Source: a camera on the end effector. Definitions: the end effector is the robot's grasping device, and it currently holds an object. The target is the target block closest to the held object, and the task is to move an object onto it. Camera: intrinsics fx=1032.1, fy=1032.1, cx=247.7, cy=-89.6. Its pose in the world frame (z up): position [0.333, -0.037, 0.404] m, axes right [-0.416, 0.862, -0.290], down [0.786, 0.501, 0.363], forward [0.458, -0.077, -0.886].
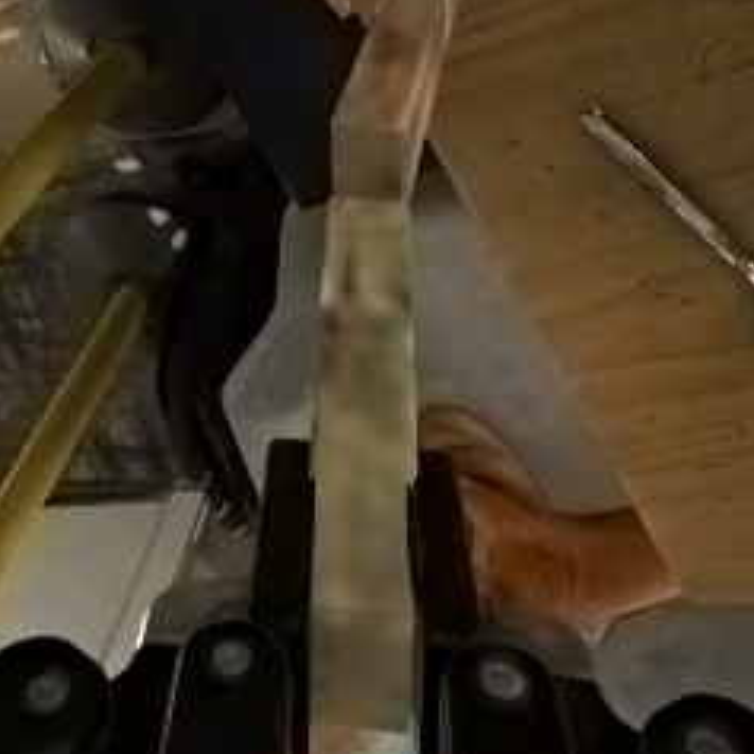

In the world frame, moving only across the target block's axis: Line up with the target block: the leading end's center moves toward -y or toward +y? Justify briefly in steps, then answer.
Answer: Move to the right ≈ -3.8 mm, along [-0.25, 0.97, 0.00]
Move further from the camera ≈ -1.6 mm, along [0.97, 0.25, 0.00]
y: -3.8 × 0.97 + -1.6 × 0.25 = -4.1 mm
So: -y
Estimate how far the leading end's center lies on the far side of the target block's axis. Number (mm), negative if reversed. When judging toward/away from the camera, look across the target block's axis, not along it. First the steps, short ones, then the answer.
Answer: Leading end at (364, 249), target block at (366, 177)
Gap along the axis ≈ 19.1 mm
Pushed straight on, it lands at (382, 189)
Its miss has a component of 6.3 px further from the camera
Scale that way ≈ 3.89 px/mm
Offset = 6.3 / 3.89 = 1.6 mm
So: 1.6
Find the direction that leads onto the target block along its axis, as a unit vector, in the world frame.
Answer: [0.00, 0.00, -1.00]
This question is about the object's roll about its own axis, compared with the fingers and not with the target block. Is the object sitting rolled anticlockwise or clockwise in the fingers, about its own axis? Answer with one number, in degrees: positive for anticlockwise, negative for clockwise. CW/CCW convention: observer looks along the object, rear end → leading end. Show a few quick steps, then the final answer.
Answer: Across its leading end, its midline runs from (325, 246) to (404, 252)
Square in the fingers, that would run from (325, 247) to (404, 252)
So it's rolled about 1° clockwise
So: -1
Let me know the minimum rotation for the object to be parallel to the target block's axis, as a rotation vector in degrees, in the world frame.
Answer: [10, 3, 0]
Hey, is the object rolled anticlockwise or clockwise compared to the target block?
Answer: Clockwise
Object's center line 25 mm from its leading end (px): (363, 353)
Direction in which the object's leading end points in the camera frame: [0.11, -0.41, 0.91]
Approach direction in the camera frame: [0.29, -0.36, 0.89]
